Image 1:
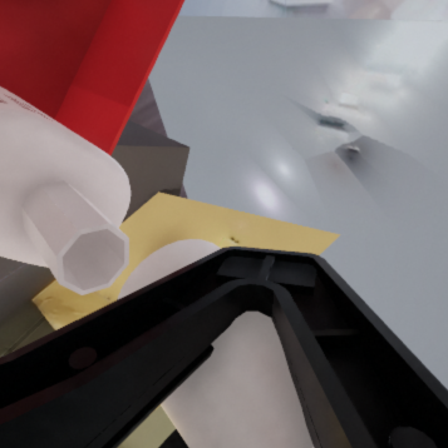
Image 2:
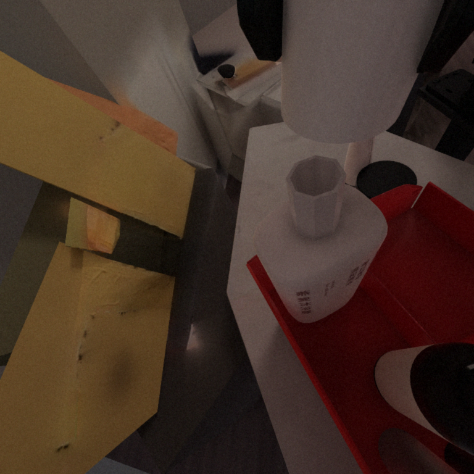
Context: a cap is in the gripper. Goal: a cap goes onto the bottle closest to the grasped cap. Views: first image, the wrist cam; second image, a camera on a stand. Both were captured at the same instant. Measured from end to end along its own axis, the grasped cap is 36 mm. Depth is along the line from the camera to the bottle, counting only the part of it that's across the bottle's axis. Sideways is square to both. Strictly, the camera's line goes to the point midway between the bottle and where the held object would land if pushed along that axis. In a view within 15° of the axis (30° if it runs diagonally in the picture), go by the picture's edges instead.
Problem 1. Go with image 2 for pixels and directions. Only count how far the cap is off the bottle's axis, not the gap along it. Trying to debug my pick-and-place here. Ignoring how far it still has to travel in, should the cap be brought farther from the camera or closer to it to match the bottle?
Farther

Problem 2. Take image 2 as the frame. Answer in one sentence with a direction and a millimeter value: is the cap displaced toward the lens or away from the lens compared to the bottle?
It is displaced 5.9 mm toward the lens.

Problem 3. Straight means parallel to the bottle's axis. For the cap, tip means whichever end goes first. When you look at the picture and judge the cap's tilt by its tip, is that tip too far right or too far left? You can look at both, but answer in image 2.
The tip is too far left.

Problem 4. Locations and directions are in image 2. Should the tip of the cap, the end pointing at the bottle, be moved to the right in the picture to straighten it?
Yes

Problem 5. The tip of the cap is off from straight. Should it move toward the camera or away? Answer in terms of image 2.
away

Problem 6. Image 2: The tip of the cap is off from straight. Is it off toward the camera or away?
toward

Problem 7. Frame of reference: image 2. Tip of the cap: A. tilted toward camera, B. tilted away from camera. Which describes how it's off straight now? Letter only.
A

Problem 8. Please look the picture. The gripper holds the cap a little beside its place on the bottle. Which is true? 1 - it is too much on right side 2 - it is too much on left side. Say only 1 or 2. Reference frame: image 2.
1

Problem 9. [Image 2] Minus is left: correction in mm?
-5.4 mm

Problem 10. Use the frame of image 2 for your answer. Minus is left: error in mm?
5.4 mm
